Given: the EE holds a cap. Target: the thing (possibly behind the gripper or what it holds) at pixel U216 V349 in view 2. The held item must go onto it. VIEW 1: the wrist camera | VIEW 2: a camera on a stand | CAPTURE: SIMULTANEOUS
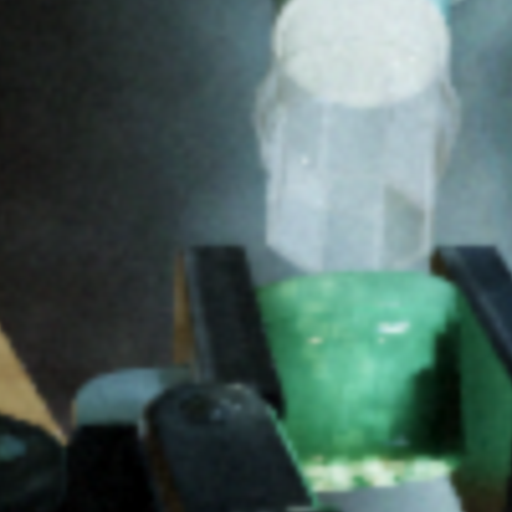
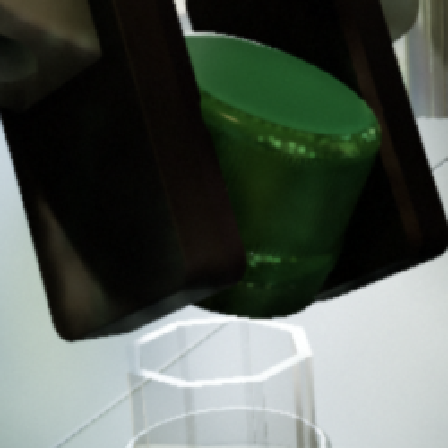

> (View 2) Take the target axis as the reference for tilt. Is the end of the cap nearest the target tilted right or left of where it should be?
left

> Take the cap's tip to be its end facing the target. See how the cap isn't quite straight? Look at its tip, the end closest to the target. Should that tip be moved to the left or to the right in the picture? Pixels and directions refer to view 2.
Right

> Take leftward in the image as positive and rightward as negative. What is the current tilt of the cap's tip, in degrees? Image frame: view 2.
23°

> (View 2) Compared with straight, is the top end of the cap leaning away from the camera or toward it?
Toward
